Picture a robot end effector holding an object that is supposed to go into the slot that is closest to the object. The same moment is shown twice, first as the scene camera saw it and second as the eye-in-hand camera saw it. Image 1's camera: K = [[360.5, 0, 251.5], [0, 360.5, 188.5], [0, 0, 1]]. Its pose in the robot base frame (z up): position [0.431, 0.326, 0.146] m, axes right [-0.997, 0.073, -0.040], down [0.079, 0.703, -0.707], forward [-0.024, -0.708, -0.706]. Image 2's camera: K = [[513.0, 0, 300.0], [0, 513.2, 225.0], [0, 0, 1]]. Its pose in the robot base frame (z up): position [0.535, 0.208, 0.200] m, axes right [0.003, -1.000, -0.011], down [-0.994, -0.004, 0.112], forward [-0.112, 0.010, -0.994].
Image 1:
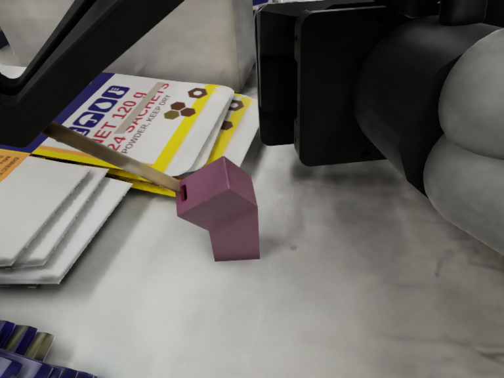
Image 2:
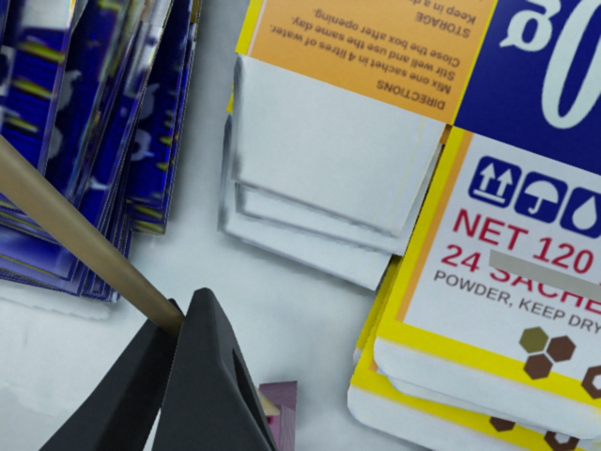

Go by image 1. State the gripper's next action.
Tilt the object's rear end 4 degrees toward the top of the picture and 5 degrees toward the viewer, pivoting on its leading end. Move the object 1 mm toward the bottom of the picture and 4 mm toward the viewer. Then push it straight in.
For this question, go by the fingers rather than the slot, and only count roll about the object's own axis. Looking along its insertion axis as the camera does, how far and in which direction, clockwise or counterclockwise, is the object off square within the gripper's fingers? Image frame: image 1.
It's 16° clockwise off square in the fingers.
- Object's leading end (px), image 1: [178, 186]
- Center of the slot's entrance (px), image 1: [183, 193]
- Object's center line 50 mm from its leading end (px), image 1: [54, 130]
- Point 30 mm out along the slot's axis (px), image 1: [123, 160]
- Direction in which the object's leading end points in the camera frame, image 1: [0.63, 0.35, 0.69]
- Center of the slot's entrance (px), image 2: [259, 418]
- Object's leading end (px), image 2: [270, 412]
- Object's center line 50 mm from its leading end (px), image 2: [217, 363]
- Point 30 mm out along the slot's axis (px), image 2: [225, 407]
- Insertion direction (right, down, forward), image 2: [0.23, 0.43, 0.87]
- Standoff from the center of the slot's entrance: 1 mm
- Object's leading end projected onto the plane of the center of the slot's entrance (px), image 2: [271, 412]
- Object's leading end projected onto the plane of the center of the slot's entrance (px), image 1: [179, 187]
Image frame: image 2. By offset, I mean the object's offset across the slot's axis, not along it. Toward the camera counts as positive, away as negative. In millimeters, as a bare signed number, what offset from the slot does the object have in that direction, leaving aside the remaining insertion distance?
3
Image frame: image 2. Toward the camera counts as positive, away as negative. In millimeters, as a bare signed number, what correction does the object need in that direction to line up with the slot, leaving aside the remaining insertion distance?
-3
